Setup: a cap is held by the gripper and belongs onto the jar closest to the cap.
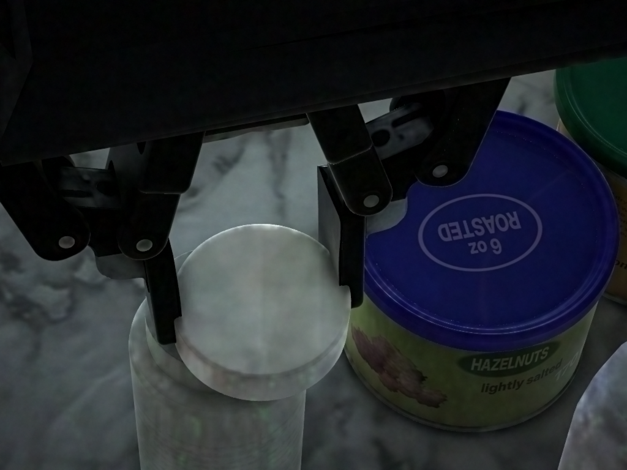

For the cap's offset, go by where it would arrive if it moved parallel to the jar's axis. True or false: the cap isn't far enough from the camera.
True
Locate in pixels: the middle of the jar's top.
(218, 306)
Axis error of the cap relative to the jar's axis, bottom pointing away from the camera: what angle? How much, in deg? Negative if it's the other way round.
+5
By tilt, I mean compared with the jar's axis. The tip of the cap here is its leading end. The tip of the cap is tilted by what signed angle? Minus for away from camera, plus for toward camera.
-5°
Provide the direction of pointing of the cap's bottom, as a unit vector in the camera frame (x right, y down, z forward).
[-0.05, 0.51, 0.86]
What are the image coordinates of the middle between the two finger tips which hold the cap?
(254, 306)
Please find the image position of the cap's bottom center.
(260, 322)
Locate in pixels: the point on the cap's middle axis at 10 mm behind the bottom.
(261, 305)
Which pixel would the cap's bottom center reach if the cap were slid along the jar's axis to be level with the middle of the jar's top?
(259, 335)
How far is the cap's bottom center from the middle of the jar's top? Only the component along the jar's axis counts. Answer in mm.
6.6 mm
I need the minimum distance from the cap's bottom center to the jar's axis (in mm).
14.9 mm
